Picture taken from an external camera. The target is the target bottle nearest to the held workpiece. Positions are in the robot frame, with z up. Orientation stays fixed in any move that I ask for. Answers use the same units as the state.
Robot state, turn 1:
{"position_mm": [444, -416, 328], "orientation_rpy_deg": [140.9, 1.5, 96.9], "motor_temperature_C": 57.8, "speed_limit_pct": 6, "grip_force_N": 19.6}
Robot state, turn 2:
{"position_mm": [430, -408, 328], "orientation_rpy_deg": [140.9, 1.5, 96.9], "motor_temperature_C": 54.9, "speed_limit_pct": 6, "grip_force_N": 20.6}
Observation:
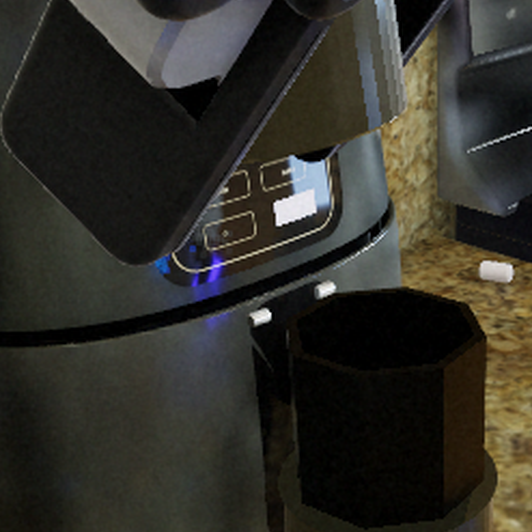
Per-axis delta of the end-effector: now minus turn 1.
[-14, 8, 0]
